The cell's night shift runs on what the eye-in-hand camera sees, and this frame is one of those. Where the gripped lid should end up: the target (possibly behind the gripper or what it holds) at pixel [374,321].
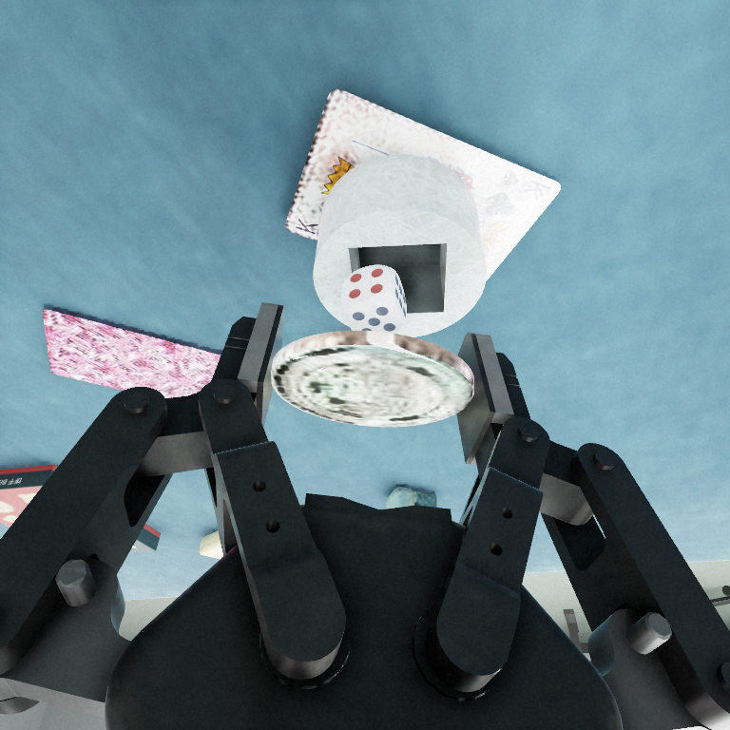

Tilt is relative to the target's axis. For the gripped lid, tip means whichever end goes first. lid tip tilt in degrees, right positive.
2
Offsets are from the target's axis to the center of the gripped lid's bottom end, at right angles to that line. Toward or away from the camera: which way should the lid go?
Toward the camera
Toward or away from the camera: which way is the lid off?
Away from the camera
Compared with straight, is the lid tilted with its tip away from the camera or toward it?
It's tilted with its tip toward the camera.
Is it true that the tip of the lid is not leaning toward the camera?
No
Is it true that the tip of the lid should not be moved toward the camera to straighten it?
Yes
